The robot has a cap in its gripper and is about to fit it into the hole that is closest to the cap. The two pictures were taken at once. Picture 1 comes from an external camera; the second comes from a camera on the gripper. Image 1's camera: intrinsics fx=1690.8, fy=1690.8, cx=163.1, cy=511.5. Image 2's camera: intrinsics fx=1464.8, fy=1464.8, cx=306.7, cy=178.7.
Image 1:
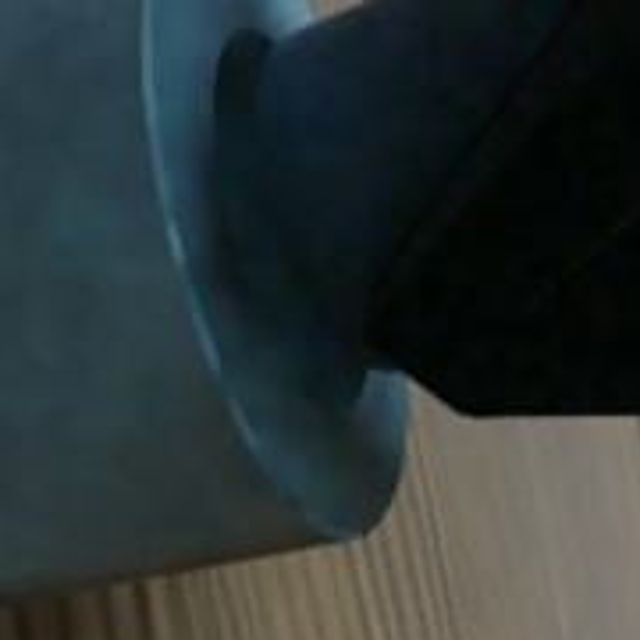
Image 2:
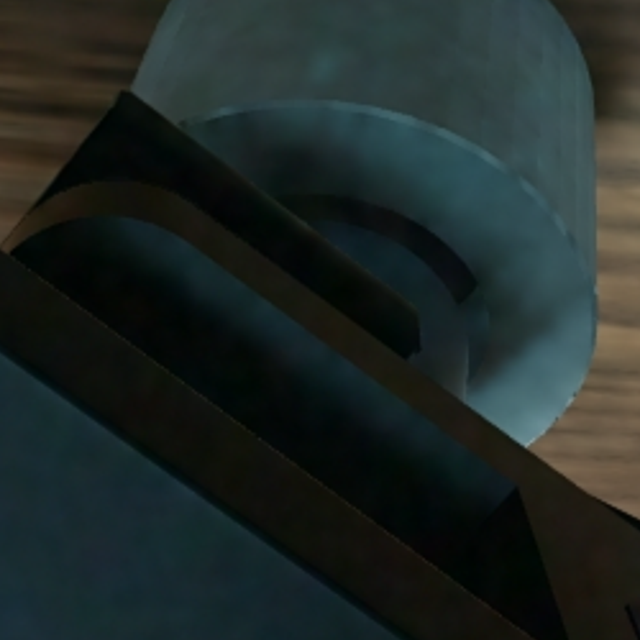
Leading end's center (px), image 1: (355, 200)
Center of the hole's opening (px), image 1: (298, 222)
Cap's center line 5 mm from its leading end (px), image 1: (403, 183)
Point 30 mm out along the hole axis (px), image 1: (619, 132)
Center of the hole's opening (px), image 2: (325, 320)
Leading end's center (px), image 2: (320, 349)
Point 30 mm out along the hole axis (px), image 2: (284, 534)
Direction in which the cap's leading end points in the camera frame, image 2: [0.13, -0.46, 0.88]
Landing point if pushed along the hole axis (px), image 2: (327, 309)
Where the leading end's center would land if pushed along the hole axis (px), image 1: (291, 218)
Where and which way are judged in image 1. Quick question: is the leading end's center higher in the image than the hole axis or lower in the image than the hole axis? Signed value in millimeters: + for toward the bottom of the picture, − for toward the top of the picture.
-0.6
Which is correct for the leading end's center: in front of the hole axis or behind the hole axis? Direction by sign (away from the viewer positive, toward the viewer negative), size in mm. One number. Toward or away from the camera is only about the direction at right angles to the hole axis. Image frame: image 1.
-1.7
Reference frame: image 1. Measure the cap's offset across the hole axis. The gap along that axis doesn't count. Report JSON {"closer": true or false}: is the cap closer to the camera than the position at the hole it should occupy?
{"closer": true}
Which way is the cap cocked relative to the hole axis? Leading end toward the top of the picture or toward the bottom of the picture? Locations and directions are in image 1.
Down
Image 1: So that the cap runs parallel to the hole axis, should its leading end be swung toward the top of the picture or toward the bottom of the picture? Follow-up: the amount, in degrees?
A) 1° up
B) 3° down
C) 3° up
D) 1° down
C
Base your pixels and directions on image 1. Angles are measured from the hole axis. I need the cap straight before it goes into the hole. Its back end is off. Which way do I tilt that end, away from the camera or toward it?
Away from the camera.
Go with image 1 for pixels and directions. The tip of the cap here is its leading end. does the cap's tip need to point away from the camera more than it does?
no
